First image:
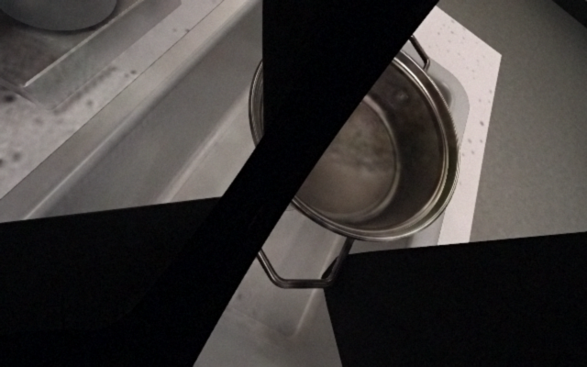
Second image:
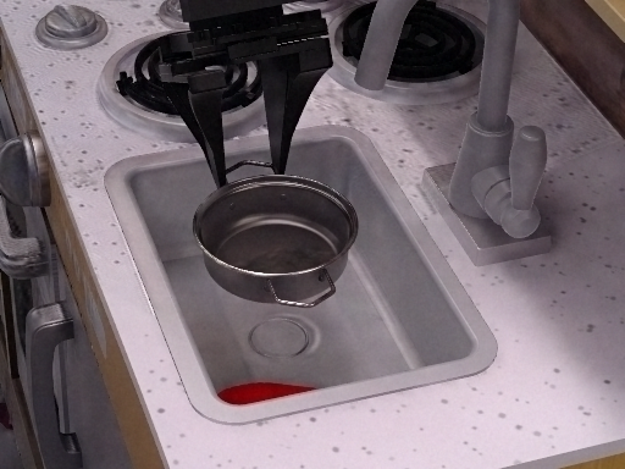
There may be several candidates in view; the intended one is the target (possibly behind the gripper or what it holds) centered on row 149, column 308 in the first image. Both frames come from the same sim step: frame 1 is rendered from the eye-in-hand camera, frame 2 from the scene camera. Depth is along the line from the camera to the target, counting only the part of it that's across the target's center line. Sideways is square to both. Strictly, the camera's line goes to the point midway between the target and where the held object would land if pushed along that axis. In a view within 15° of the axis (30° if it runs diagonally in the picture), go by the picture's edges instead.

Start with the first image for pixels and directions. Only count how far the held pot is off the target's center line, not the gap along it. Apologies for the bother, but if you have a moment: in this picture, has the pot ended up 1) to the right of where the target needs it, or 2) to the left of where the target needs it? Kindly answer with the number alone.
1

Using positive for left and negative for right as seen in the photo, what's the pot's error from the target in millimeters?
-10.6 mm

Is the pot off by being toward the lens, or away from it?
Away from the lens, 10.6 mm.

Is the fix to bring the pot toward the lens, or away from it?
Toward the lens, 10.6 mm.
